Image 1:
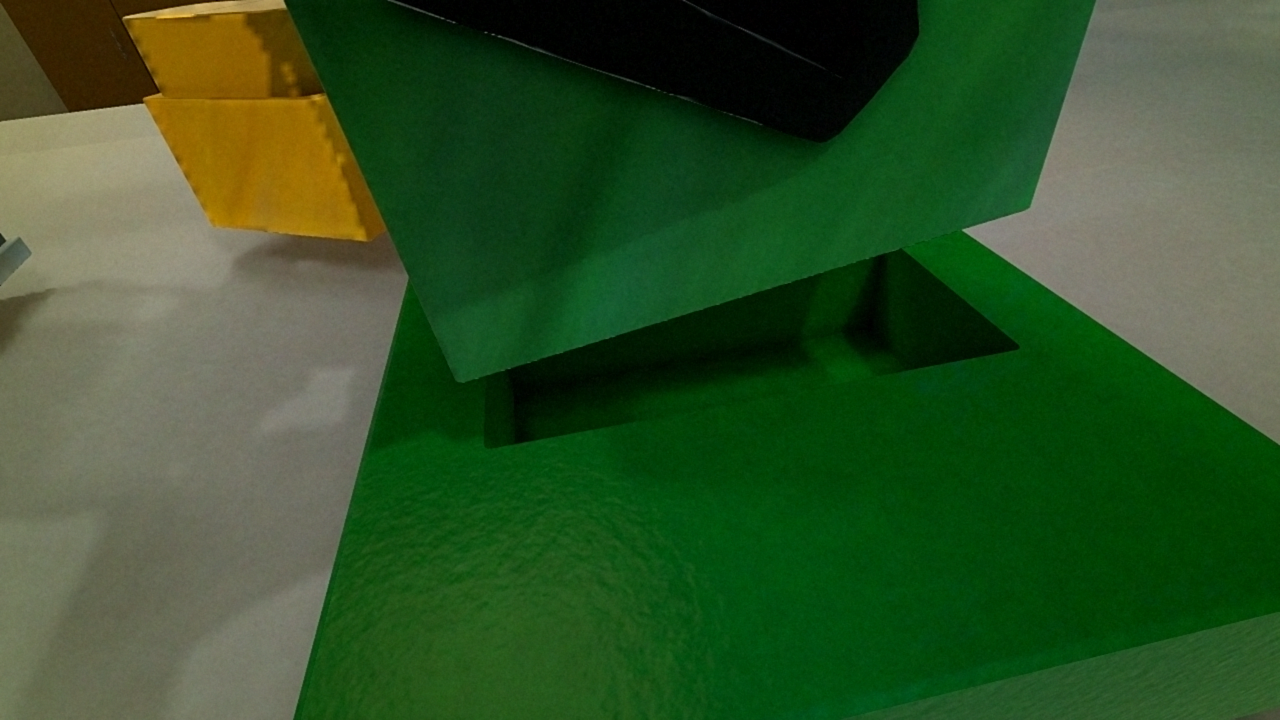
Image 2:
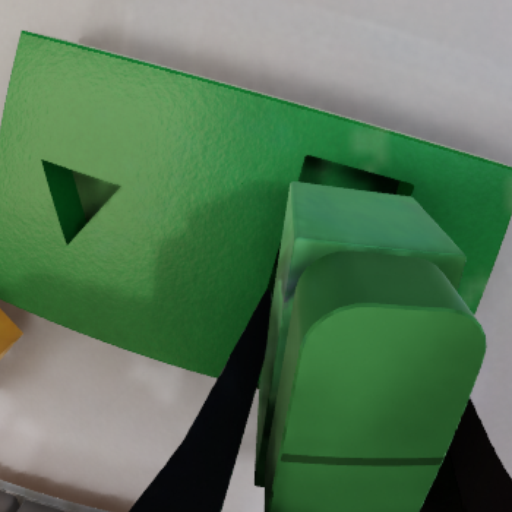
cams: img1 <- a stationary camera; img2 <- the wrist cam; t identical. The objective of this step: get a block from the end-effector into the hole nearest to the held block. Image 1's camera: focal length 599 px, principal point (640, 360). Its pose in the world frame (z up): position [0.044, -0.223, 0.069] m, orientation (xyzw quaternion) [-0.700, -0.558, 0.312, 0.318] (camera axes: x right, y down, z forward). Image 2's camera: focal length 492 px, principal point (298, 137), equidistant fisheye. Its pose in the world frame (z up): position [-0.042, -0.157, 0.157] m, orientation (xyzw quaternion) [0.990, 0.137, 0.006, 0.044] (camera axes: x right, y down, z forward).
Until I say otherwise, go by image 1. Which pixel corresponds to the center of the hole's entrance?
(724, 321)
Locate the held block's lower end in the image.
(707, 224)
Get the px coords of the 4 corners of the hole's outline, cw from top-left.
(488, 300), (885, 235), (1023, 348), (483, 450)
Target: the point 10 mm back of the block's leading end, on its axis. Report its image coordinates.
(701, 140)
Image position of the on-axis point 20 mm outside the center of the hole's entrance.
(724, 174)
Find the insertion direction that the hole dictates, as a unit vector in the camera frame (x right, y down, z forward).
[0.08, 0.79, 0.60]
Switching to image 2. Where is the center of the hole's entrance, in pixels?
(328, 273)
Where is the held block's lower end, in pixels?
(331, 302)
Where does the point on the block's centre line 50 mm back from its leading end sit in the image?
(359, 433)
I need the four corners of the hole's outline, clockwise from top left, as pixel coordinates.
(305, 154), (415, 184), (348, 374), (248, 351)
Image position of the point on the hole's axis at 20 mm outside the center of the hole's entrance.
(333, 302)
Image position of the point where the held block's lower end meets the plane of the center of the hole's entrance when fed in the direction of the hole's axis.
(328, 281)
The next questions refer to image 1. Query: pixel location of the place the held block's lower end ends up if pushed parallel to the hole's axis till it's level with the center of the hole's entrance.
(708, 327)
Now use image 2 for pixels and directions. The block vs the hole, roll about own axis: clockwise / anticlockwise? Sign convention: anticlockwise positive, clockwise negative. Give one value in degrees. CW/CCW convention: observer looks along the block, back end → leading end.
7
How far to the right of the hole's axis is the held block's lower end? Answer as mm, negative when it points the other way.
-0.4
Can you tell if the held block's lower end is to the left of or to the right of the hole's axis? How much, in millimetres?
Left, 0.4 mm
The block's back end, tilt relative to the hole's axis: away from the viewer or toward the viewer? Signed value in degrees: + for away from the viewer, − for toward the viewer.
4
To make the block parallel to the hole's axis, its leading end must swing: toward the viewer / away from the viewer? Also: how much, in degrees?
Away, 4 degrees
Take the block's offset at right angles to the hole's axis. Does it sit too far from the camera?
Yes.
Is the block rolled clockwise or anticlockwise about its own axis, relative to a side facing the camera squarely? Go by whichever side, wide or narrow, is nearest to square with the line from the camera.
Clockwise
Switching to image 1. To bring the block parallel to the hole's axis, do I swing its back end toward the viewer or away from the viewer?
Away
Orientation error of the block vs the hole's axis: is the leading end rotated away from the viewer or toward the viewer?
Away
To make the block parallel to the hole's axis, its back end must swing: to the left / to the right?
Right
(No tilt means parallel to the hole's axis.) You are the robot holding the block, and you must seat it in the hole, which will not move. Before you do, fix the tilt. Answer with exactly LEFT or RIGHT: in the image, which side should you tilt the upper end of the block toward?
RIGHT
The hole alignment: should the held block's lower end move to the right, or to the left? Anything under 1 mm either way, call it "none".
Right
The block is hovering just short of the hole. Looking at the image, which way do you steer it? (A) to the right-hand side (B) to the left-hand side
A
